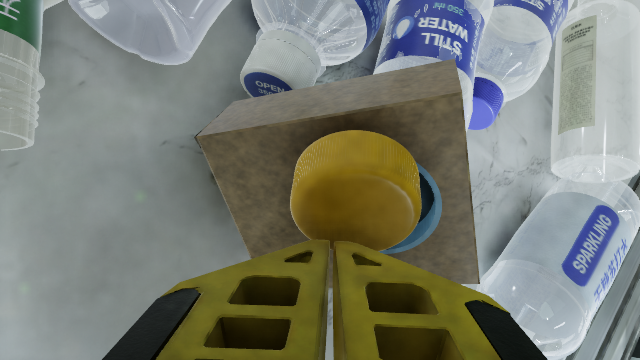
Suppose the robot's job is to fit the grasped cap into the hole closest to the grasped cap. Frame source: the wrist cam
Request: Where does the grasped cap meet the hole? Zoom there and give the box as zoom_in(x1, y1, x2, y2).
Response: zoom_in(170, 10, 480, 320)
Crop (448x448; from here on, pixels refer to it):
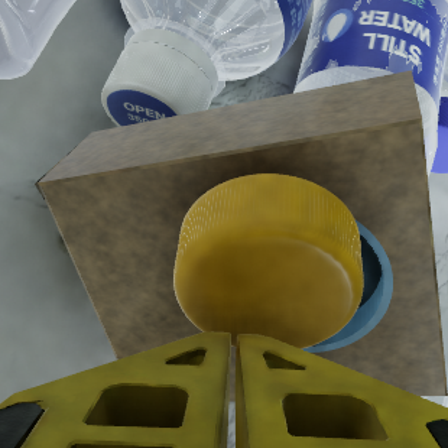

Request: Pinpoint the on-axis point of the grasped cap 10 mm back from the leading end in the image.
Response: (266, 288)

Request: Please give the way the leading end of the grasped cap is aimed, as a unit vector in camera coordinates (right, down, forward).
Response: [0.09, -0.67, 0.74]

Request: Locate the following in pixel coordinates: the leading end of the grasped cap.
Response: (268, 246)

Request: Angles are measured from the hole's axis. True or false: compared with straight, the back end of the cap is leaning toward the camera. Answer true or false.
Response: false

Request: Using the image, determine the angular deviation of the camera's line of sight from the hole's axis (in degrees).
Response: 36

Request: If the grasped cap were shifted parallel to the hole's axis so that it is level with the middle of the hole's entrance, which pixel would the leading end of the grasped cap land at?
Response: (276, 217)

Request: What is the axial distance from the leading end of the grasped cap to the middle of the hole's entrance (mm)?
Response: 10.1

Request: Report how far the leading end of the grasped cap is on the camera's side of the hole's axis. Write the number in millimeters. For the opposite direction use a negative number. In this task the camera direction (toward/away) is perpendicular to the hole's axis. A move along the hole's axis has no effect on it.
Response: 13.6

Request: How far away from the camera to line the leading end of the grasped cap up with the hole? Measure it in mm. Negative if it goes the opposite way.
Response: 13.6

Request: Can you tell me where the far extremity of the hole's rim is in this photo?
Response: (282, 343)

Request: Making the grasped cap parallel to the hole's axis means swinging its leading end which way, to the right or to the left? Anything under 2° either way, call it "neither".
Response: right

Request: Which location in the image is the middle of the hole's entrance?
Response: (297, 283)

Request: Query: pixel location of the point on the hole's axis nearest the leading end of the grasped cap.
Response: (291, 315)

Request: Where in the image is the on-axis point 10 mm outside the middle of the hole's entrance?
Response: (291, 314)

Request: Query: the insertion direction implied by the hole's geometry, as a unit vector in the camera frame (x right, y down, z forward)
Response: [0.21, -0.53, 0.82]
